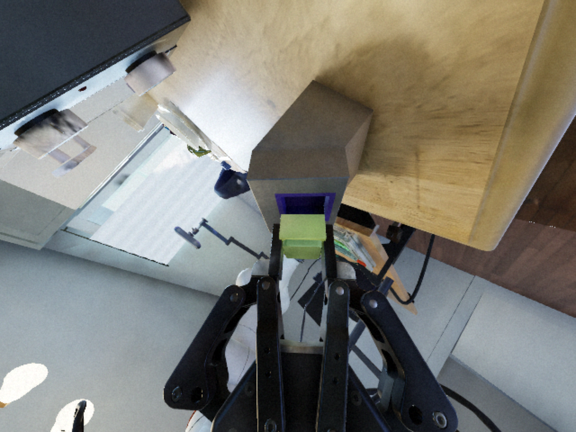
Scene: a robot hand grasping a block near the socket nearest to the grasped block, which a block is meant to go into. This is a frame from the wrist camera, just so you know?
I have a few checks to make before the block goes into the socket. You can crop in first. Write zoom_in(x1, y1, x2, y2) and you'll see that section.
zoom_in(250, 160, 350, 260)
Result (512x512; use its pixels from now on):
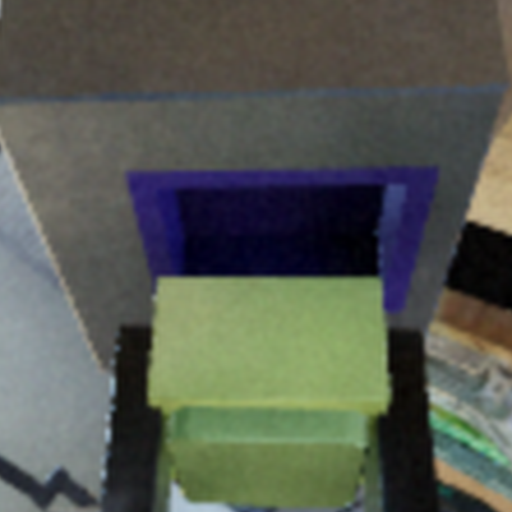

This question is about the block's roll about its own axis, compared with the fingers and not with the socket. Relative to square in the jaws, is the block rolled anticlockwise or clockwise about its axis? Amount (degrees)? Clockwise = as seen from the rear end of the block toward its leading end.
anticlockwise, 1°

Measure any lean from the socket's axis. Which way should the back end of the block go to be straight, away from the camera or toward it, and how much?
Away from the camera, 4 degrees.

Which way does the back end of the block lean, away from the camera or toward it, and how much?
Toward the camera, 4 degrees.

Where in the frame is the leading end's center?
[268, 331]

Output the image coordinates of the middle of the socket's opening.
[279, 250]

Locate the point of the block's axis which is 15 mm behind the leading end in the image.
[267, 419]

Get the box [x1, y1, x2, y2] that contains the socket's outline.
[155, 184, 407, 302]

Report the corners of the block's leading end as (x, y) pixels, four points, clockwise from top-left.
[157, 275], [381, 276], [362, 377], [176, 374]

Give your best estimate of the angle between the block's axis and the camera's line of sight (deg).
61°

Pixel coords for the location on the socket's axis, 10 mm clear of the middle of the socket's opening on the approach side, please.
[280, 305]

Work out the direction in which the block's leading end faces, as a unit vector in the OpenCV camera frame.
[0.05, -0.85, 0.53]

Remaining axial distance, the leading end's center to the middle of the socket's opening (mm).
13.6 mm

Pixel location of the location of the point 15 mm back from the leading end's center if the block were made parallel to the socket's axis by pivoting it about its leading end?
[268, 421]

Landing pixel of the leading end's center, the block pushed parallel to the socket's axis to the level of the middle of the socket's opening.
[268, 256]
